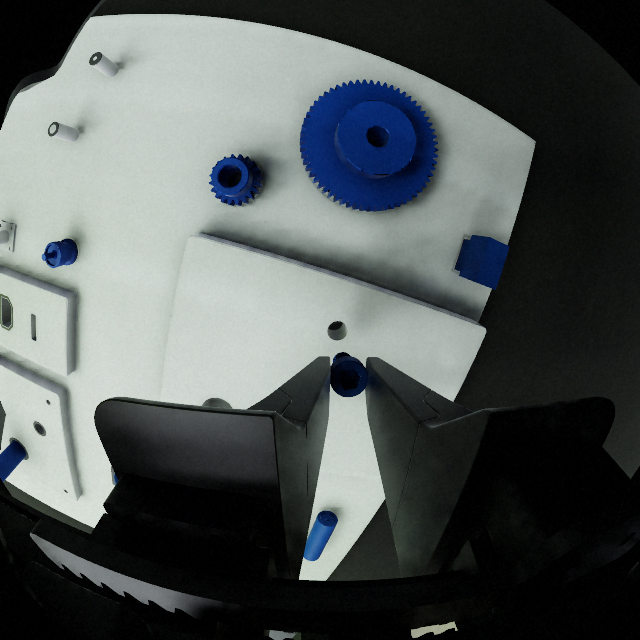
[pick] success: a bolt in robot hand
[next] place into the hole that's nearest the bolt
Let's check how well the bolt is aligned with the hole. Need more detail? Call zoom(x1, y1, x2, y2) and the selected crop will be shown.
zoom(280, 280, 430, 430)
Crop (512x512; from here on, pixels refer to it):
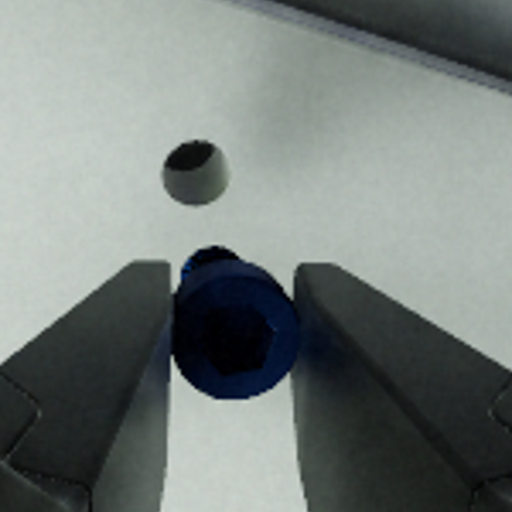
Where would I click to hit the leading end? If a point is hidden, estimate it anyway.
[213, 277]
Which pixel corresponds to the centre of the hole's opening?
[197, 173]
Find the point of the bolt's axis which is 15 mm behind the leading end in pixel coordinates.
[224, 306]
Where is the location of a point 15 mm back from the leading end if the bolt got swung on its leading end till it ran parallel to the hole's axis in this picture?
[232, 335]
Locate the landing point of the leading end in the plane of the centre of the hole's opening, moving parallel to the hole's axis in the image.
[196, 228]
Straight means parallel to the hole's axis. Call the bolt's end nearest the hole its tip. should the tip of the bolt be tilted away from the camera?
no
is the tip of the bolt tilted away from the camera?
yes
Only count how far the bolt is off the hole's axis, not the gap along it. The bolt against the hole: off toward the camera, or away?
away
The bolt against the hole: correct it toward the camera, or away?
toward the camera
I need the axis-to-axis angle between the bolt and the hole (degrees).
13
